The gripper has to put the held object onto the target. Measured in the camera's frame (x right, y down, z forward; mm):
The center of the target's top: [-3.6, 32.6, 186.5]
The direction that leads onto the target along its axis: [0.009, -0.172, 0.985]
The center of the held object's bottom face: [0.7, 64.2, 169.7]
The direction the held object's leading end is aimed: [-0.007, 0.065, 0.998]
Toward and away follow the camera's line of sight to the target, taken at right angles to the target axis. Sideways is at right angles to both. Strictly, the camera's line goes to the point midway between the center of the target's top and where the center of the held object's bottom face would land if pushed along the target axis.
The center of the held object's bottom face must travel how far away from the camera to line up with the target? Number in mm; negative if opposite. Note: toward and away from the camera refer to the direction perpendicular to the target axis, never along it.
-28.1
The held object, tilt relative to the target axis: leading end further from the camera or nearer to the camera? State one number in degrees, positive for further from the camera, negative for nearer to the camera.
14
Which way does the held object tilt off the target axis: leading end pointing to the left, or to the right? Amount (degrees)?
0°
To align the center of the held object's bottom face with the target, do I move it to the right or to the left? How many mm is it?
left, 5.5 mm
